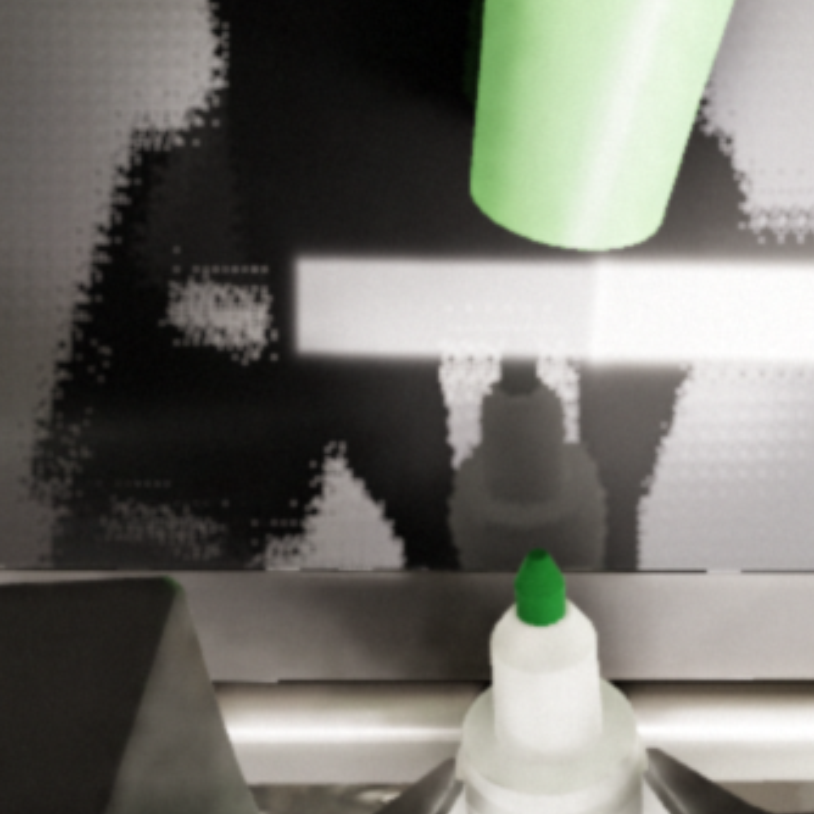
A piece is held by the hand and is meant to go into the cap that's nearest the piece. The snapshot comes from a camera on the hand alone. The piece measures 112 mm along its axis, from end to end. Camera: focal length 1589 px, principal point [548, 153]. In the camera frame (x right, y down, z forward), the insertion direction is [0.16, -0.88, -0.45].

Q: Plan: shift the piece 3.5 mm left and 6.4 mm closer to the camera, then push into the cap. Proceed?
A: No. That move goes the wrong way. Swing the piece's rear end 13° left and 2° farther from the camera, pivoting on its leading end. Shift the piece 3.5 mm left and 6.4 mm farther from the camera. Then push it straight in.
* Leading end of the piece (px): [537, 553]
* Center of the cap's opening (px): [566, 199]
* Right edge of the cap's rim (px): [653, 216]
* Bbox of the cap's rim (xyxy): [479, 157, 653, 244]
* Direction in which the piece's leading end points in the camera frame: [-0.05, -0.92, -0.39]
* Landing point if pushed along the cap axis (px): [602, 246]
